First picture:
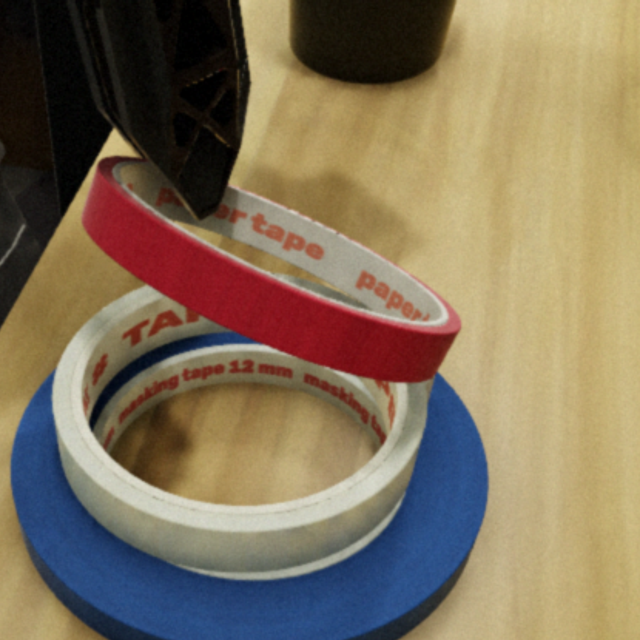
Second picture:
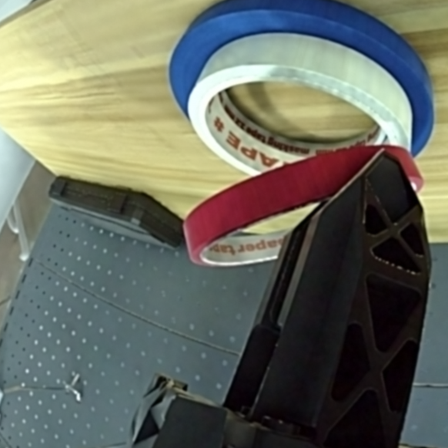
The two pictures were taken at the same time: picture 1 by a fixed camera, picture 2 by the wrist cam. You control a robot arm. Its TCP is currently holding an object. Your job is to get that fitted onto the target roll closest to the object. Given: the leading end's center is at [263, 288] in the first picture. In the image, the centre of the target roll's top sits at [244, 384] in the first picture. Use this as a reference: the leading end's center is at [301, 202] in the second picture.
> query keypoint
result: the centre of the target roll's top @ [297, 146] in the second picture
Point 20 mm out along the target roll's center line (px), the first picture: [248, 316]
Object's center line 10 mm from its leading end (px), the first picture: [281, 245]
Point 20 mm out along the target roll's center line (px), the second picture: [285, 191]
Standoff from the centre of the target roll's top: 23 mm
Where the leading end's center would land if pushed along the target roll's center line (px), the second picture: [313, 149]
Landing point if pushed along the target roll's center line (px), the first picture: [257, 368]
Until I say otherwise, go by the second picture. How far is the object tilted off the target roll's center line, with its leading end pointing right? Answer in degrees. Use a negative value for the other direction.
-30
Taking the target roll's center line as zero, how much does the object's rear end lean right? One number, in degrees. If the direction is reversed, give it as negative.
30
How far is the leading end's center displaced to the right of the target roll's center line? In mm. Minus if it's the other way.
6
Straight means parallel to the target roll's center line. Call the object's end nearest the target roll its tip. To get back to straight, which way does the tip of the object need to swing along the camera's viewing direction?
Away from the camera
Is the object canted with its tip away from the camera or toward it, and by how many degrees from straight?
Tip toward the camera, 3°
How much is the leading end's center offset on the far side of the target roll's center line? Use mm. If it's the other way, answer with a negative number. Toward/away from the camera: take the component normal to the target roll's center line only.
-1
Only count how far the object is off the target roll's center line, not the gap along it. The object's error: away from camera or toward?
Toward the camera.
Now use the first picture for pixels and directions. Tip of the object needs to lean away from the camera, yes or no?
Yes
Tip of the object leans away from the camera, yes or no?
No
